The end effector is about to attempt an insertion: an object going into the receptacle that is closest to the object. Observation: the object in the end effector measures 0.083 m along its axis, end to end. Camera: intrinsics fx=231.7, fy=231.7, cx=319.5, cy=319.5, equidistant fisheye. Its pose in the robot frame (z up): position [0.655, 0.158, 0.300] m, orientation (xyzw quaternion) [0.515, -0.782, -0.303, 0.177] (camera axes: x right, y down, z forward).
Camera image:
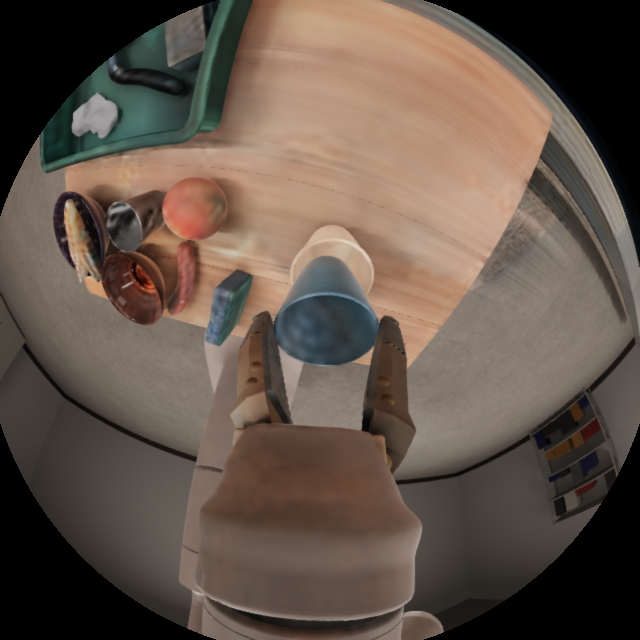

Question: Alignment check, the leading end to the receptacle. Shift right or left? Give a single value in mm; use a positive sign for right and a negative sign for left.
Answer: 5.5
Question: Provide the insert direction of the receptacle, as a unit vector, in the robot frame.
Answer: [0.00, 0.00, -1.00]
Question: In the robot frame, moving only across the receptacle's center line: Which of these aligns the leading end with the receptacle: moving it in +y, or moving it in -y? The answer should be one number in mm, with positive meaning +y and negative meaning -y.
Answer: -3.0
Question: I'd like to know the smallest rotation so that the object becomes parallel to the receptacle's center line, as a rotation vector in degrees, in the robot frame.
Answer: [1, 3, 0]
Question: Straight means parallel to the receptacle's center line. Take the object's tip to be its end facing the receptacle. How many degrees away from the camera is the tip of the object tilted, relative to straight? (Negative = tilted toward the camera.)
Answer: -3°
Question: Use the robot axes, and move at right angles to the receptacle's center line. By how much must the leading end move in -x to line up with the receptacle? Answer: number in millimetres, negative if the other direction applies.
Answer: 7.0
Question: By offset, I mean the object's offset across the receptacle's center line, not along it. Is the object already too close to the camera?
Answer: Yes
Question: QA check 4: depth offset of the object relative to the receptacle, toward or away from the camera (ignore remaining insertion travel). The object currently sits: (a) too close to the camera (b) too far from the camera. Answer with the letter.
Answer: a
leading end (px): [326, 275]
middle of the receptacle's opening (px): [332, 278]
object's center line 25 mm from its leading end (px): [326, 290]
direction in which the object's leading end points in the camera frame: [0.03, -0.69, 0.72]
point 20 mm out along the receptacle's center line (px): [332, 289]
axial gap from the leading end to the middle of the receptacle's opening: 3.0 mm
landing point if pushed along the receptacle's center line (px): [326, 274]
